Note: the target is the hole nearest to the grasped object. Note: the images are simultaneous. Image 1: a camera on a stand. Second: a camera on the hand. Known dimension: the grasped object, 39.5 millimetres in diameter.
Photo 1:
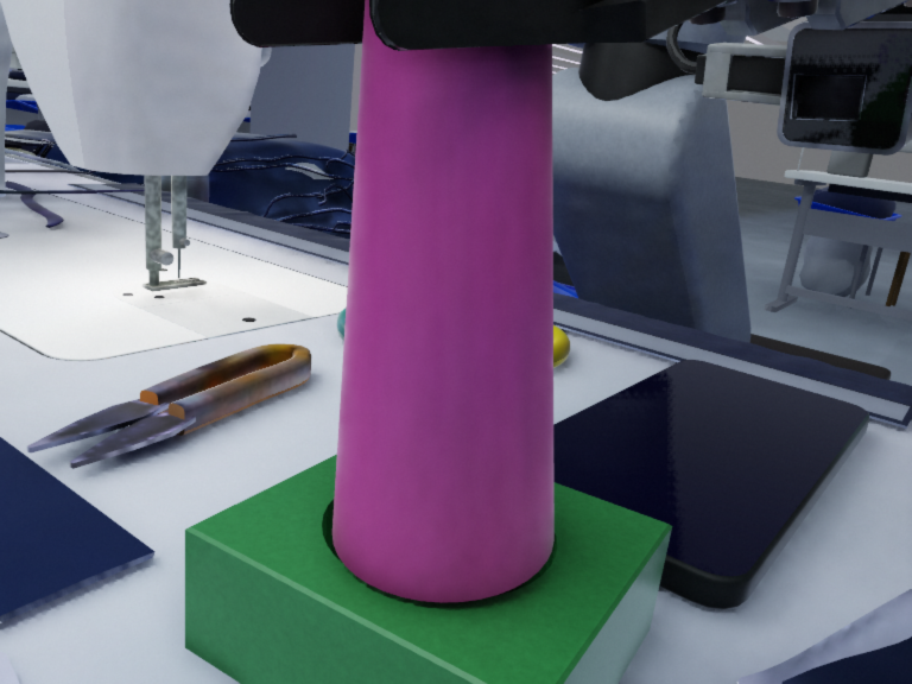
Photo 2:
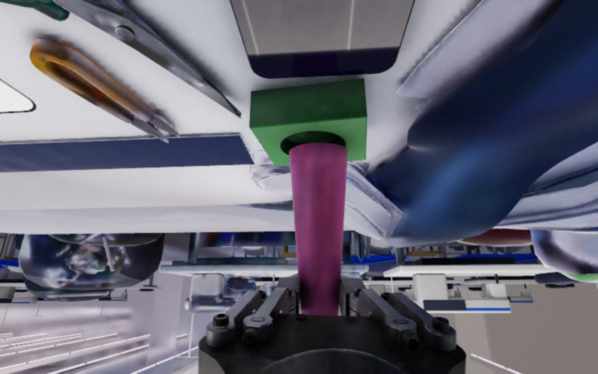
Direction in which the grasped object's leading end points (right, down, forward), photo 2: [0.01, -0.98, 0.22]
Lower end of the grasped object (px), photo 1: (443, 527)
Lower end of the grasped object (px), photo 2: (318, 152)
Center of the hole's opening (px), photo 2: (313, 146)
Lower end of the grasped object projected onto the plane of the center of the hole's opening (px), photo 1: (441, 540)
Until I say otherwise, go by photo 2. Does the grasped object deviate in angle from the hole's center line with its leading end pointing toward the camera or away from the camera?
Toward
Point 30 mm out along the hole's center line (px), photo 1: (457, 376)
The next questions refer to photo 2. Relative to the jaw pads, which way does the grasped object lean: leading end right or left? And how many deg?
0°
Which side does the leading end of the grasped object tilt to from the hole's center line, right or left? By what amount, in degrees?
Right, 1°
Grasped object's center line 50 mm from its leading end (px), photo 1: (451, 256)
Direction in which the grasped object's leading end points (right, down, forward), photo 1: [-0.03, 0.93, 0.36]
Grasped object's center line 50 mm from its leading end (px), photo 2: (318, 226)
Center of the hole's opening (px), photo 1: (440, 525)
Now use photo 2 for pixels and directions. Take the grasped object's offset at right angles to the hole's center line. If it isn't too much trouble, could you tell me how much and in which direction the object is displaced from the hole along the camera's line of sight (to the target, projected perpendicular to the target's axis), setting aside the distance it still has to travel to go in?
3.7 mm away from the camera
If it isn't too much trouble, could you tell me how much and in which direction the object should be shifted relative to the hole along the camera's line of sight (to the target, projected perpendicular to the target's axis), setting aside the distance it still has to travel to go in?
3.7 mm toward the camera
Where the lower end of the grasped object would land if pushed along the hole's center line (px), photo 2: (318, 148)
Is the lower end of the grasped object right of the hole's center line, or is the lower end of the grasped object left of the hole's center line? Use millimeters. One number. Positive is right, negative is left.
+3.5
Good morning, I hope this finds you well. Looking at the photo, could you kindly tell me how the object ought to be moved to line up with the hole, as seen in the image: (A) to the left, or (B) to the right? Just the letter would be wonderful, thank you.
A
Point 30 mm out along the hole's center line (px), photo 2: (313, 189)
